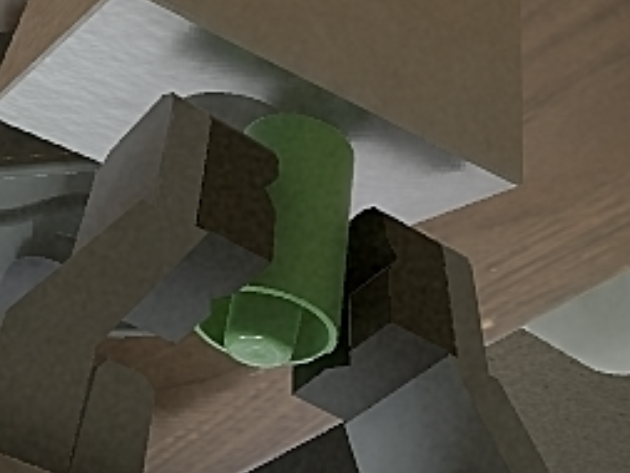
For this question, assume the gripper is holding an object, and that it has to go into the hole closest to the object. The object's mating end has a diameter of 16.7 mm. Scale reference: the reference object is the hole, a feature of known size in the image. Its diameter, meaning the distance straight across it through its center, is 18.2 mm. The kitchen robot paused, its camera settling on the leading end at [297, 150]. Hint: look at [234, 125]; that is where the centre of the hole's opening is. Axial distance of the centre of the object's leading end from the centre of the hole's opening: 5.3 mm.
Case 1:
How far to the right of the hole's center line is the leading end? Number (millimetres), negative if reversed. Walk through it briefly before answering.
Leading end at [297, 150], hole at [234, 125]
Gap along the axis ≈ 5.3 mm
Pushed straight in, it lands at [303, 115]
Its miss has a component of 66.0 px to the right
Scale that way ≈ 7.17 px/mm
Offset = 66.0 / 7.17 = 9.2 mm
Answer: 9.2
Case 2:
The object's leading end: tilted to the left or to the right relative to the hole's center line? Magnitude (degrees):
2° right
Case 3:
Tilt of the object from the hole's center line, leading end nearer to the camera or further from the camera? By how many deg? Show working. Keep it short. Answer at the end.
If it were straight, the object would be seen about 64° from end-on
It's seen about 54° from end-on
Its tail end leans 64 - 54 = 10° nearer to the camera, so its leading end points further from the camera
Answer: 10° further
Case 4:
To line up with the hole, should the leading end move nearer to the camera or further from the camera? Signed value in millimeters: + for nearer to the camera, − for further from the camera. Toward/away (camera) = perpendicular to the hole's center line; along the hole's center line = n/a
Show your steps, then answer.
Leading end at [297, 150], hole at [234, 125]
Gap along the axis ≈ 5.3 mm
Pushed straight in, it lands at [303, 115]
Its miss has a component of 22.9 px nearer to the camera
Scale that way ≈ 3.38 px/mm
Offset = 22.9 / 3.38 = 6.8 mm
Answer: -6.8
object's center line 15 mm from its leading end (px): [276, 253]
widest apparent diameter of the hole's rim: 128 px
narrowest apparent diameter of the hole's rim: 59 px
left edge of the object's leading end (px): [240, 138]
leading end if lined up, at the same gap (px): [226, 159]
